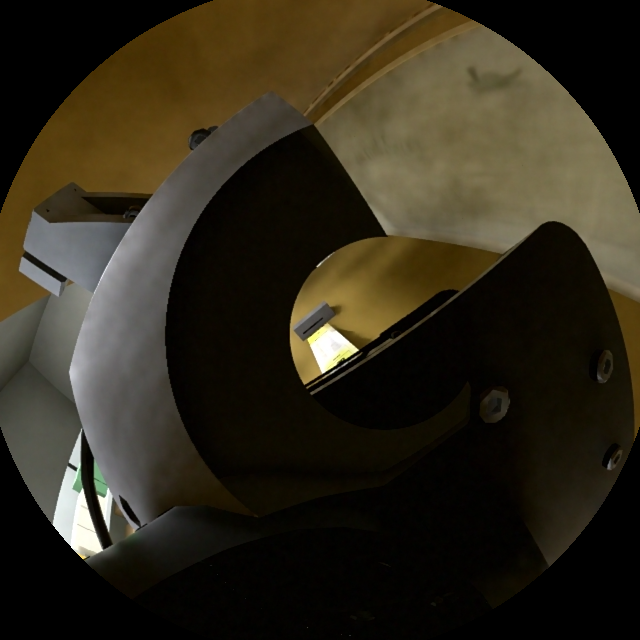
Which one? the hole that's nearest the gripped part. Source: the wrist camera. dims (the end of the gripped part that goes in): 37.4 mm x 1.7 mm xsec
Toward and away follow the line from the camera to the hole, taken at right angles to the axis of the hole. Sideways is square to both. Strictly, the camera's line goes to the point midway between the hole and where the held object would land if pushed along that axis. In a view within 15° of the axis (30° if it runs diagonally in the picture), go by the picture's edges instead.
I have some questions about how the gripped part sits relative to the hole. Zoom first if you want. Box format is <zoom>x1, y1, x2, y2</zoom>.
<zoom>270, 290, 370, 390</zoom>
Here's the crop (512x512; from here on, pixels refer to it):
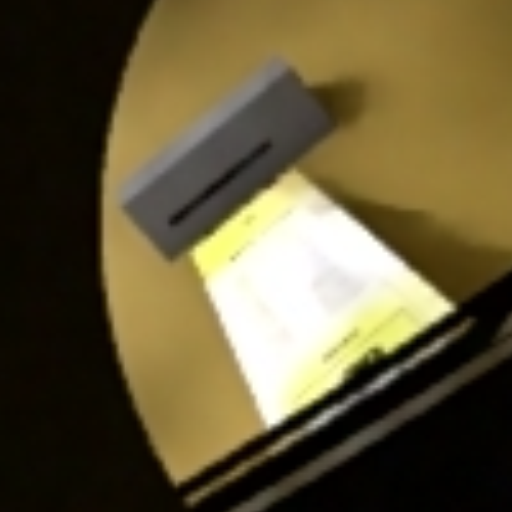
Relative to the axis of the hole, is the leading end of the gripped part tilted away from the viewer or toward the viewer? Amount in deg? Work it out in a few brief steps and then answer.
If it were straight, the gripped part would be seen about 18° from end-on
It's seen about 13° from end-on
Its rear end leans 18 - 13 = 5° toward the viewer, so its leading end points away from the viewer
So: 5° away
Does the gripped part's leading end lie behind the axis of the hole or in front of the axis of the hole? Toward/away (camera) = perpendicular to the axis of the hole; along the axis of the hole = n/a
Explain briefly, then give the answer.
Leading end at [243, 212], hole at [220, 183]
Gap along the axis ≈ 13.0 mm
Pushed straight in, it lands at [238, 200]
Its miss has a component of 22.7 px away from the viewer
Scale that way ≈ 3.27 px/mm
Offset = 22.7 / 3.27 = 6.9 mm
So: Behind
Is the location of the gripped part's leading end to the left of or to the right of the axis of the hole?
Right
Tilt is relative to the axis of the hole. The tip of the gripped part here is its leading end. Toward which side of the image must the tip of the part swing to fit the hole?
Right
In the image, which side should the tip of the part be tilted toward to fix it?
Right
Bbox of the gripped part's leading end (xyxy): [194, 168, 293, 256]
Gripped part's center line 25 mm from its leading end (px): [256, 229]
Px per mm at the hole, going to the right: 3.4
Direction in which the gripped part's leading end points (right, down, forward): [-0.14, -0.14, 0.98]
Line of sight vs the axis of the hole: 16°
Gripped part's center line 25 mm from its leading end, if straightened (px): [255, 238]
